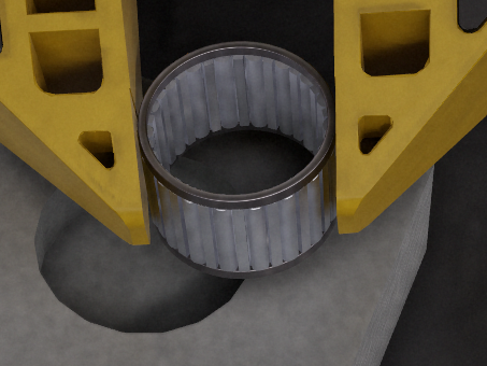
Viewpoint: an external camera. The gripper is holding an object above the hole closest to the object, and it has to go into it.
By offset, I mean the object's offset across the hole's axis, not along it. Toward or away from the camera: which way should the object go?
Toward the camera
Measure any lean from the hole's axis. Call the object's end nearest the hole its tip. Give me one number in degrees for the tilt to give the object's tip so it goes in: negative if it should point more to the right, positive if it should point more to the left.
+4°
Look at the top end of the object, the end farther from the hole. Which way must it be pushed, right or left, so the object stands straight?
Right
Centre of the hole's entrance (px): (144, 240)
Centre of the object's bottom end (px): (245, 200)
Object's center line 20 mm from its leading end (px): (238, 128)
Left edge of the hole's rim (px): (34, 240)
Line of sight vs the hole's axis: 34°
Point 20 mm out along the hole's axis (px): (143, 170)
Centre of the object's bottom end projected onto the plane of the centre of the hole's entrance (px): (245, 210)
